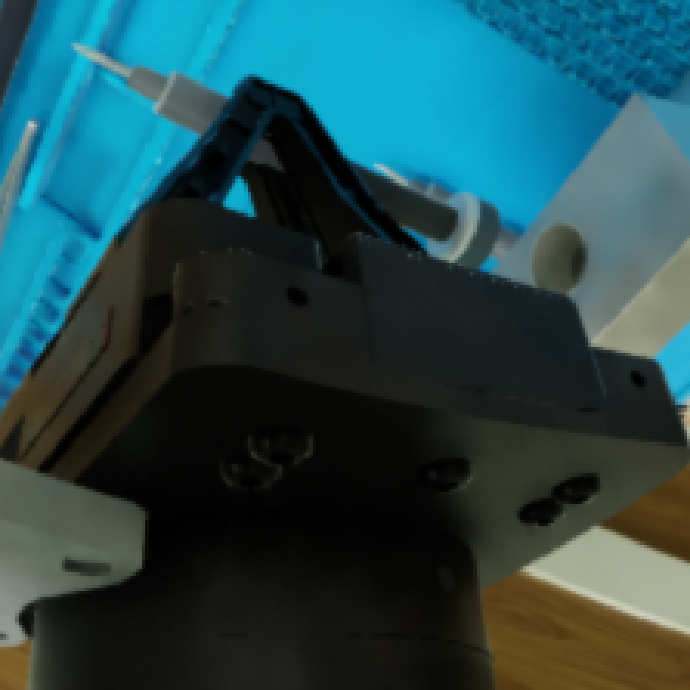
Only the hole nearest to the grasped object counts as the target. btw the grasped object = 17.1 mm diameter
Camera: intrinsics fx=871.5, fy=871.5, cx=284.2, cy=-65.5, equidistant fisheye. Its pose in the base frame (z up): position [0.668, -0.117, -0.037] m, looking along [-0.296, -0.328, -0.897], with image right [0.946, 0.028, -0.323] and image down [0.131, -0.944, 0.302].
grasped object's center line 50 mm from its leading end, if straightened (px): (281, 209)
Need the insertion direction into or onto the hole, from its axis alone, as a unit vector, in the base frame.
[0.76, -0.37, -0.53]
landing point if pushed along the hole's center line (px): (570, 251)
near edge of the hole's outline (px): (584, 263)
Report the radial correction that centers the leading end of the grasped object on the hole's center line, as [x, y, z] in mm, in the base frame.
[-2.5, -4.1, -0.7]
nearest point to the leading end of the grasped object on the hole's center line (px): (466, 250)
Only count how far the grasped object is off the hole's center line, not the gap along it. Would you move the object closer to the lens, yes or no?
No
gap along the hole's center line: 29.3 mm
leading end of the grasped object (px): (479, 240)
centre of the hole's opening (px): (557, 260)
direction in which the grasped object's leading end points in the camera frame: [0.87, 0.47, 0.14]
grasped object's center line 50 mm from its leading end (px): (283, 150)
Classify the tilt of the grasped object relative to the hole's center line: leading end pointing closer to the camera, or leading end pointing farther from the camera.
closer
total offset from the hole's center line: 4.9 mm
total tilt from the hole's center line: 17°
